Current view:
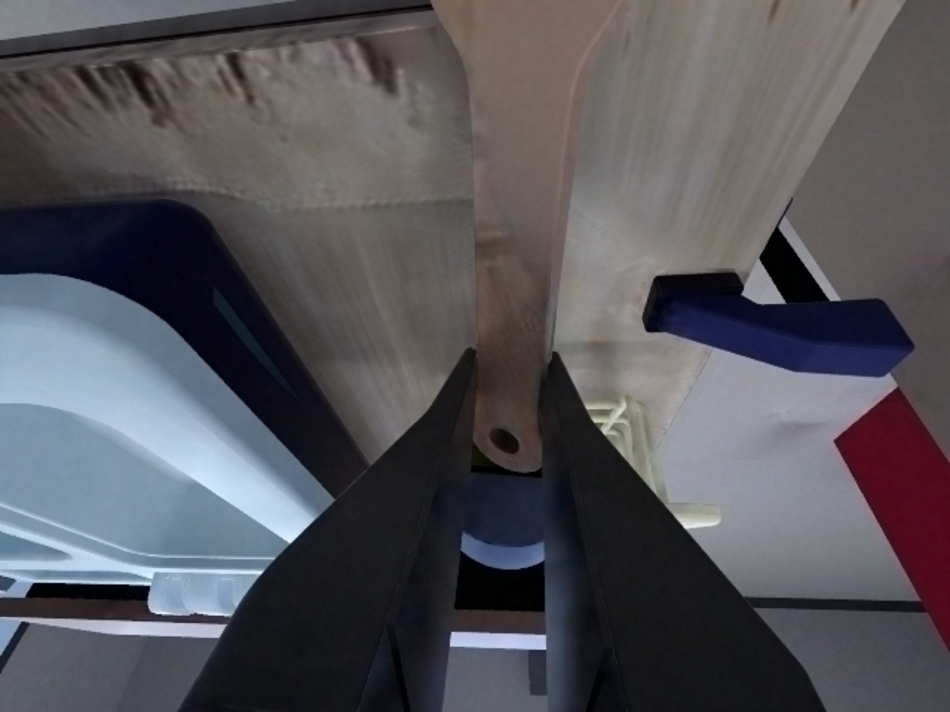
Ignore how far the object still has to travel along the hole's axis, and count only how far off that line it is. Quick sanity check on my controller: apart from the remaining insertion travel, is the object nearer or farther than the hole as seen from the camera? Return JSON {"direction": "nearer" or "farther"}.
{"direction": "nearer"}
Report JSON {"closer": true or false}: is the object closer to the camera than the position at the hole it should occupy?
{"closer": true}
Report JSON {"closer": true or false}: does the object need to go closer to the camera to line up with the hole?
{"closer": false}
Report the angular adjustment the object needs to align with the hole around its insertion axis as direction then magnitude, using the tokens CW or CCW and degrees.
CCW 23
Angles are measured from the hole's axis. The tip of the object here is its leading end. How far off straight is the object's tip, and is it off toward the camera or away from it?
12°, toward the camera
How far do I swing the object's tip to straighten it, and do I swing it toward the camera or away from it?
12°, away from the camera
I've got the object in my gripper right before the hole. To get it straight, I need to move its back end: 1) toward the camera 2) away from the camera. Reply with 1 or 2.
1
